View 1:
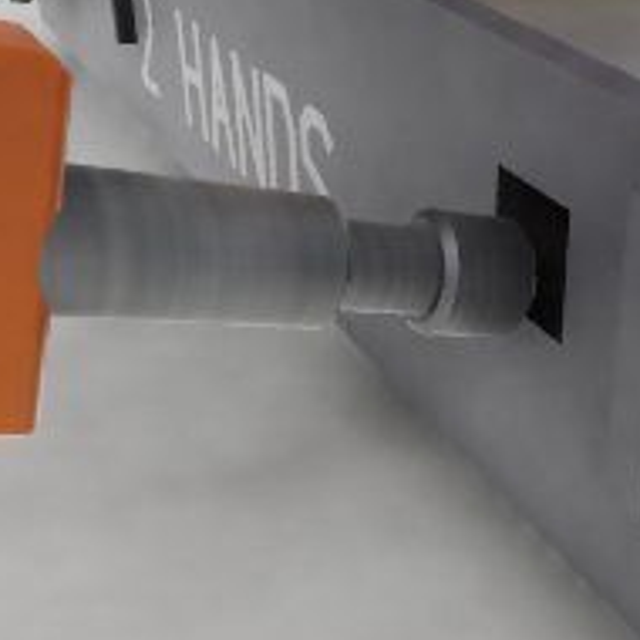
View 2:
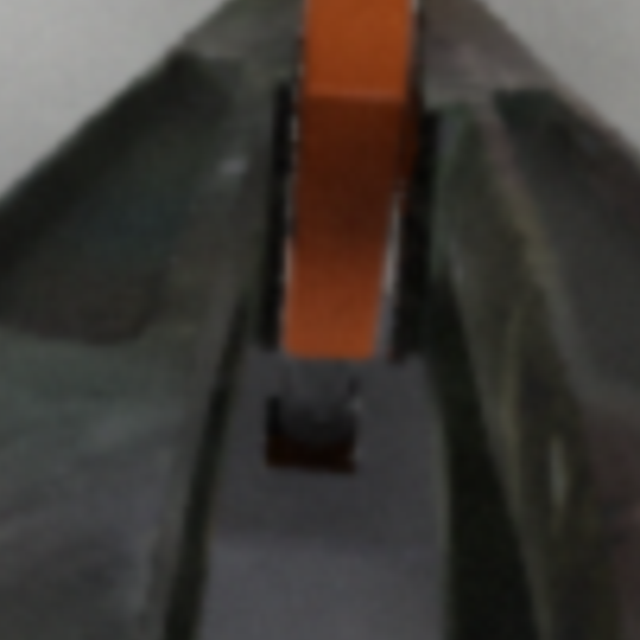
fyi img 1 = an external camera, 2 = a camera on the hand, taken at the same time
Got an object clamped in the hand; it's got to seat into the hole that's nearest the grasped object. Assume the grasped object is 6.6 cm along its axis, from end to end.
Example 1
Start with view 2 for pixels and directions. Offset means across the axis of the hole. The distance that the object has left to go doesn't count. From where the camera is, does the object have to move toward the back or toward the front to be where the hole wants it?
front
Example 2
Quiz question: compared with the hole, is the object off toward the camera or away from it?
Away from it
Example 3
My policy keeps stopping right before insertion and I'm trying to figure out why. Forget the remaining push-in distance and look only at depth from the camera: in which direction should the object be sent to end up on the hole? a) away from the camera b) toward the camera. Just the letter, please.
b
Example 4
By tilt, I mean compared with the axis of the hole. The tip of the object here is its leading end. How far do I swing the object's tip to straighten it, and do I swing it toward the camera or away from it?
14°, toward the camera
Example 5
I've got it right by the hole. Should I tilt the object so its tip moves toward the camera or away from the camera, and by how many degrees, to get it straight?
Tip toward the camera, 14°
